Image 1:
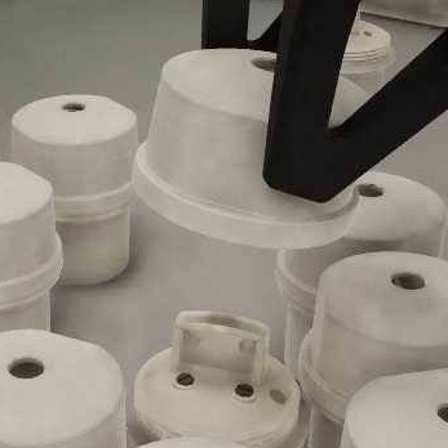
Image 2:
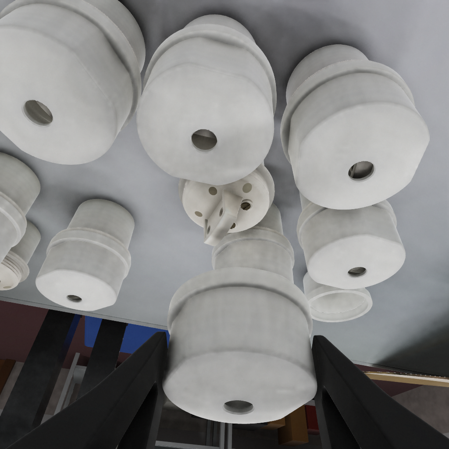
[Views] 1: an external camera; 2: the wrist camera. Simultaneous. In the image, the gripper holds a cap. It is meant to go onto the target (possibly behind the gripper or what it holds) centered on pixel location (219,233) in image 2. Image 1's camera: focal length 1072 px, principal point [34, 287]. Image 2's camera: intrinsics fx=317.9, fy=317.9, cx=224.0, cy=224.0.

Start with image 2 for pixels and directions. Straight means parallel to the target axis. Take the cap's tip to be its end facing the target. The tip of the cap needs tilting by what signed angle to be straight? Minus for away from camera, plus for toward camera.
+9.5°
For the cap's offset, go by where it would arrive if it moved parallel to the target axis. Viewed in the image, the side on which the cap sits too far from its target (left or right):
Right
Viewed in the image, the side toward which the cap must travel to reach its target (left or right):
Left
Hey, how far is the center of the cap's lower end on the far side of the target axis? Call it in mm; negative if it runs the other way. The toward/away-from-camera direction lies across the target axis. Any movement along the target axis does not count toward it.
-0.4
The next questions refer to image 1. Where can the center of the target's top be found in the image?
[221, 318]
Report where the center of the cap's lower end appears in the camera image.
[240, 196]
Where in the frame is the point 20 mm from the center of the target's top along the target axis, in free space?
[225, 250]
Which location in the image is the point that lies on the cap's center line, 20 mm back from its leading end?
[260, 114]
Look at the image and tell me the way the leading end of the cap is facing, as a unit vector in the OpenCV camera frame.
[-0.12, 0.85, 0.50]
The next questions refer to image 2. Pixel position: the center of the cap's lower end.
[239, 315]
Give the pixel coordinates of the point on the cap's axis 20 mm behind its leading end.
[238, 369]
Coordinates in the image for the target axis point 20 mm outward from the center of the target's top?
[216, 270]
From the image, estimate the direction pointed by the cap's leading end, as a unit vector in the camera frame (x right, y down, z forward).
[0.04, -0.61, 0.79]
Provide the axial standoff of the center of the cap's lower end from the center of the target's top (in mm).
39.5 mm
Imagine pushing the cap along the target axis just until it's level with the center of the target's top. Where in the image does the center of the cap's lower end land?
[239, 233]
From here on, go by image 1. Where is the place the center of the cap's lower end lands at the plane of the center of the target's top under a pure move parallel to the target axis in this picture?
[231, 338]
